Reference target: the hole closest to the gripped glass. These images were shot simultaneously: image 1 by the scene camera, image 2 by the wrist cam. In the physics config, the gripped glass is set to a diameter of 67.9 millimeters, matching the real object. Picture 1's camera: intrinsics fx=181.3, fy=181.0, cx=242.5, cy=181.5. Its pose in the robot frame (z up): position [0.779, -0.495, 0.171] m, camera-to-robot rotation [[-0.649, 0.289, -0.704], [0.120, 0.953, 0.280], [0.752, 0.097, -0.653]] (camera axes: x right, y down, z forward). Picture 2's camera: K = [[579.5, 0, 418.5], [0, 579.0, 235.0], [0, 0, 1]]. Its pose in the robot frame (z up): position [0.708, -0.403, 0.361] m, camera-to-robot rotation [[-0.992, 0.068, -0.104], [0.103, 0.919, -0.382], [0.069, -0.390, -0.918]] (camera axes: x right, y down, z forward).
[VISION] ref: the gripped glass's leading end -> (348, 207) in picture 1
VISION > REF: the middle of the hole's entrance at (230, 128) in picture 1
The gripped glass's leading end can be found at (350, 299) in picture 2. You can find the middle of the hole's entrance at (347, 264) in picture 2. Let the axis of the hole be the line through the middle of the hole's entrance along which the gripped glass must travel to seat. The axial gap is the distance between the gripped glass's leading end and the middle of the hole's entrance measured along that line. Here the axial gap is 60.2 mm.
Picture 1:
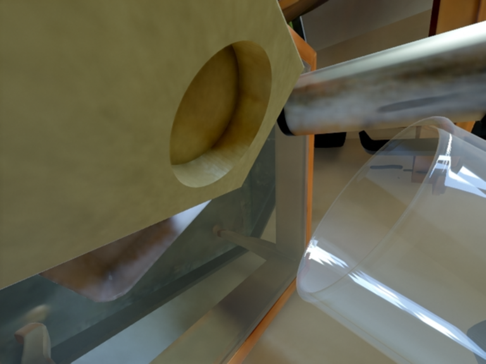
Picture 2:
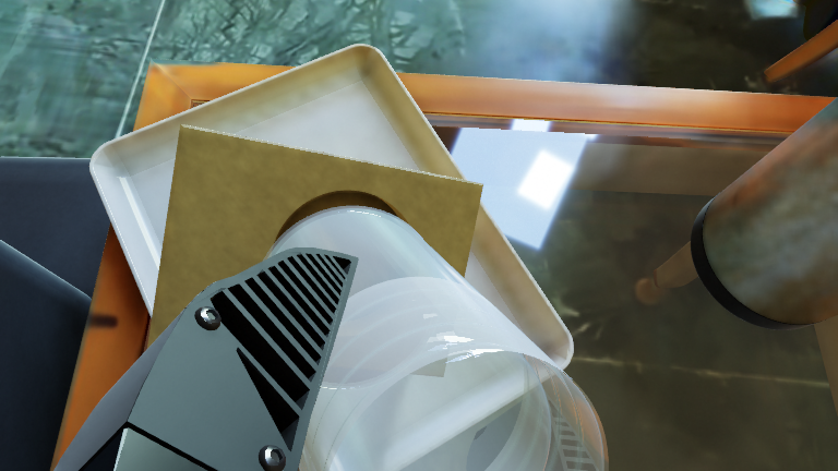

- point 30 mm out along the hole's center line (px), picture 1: (282, 160)
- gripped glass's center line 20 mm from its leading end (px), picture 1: (408, 243)
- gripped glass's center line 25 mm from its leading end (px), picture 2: (363, 319)
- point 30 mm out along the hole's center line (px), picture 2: (357, 279)
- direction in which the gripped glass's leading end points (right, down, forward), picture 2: [-0.27, -0.15, 0.95]
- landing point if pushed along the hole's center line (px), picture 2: (332, 264)
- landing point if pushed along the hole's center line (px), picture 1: (221, 128)

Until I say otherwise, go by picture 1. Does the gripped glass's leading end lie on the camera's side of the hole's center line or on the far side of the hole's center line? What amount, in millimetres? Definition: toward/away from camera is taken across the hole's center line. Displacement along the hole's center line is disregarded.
7 mm to the camera's side

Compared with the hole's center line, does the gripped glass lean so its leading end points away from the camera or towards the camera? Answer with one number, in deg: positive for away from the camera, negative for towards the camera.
-1

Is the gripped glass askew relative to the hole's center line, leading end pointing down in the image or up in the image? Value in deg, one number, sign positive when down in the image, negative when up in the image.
1

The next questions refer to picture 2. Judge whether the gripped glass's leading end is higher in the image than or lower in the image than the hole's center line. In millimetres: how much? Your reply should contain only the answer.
0 mm
